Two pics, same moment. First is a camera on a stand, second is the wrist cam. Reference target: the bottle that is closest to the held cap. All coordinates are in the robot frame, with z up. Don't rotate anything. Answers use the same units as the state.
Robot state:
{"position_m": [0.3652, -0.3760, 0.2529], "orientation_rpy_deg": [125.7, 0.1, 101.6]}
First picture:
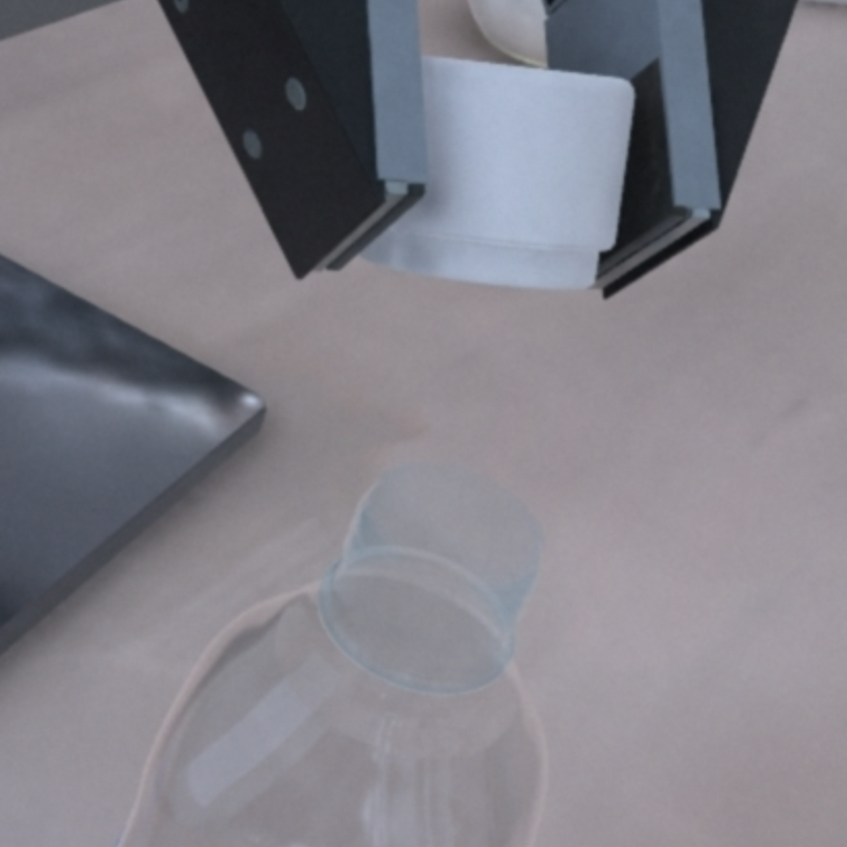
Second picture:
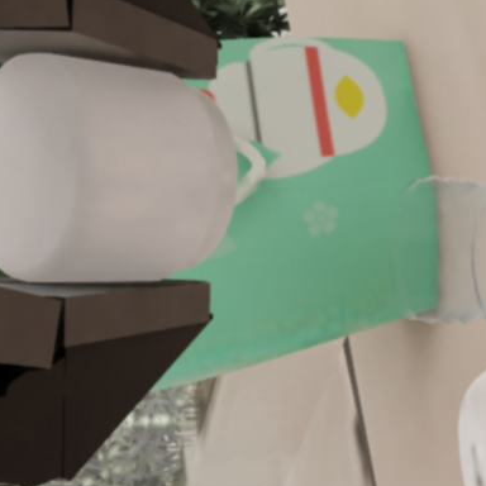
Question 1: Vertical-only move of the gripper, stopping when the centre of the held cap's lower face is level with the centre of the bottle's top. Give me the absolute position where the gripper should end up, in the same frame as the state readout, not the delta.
[0.3652, -0.3760, 0.2114]
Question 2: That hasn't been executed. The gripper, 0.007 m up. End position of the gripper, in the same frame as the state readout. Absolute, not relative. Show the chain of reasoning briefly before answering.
Now at [0.3652, -0.3760, 0.2529]
Move by [0.0000, 0.0000, 0.0070]
x: 0.3652 + 0.0000 = 0.3652
y: -0.3760 + 0.0000 = -0.3760
z: 0.2529 + 0.0070 = 0.2599
=> [0.3652, -0.3760, 0.2599]
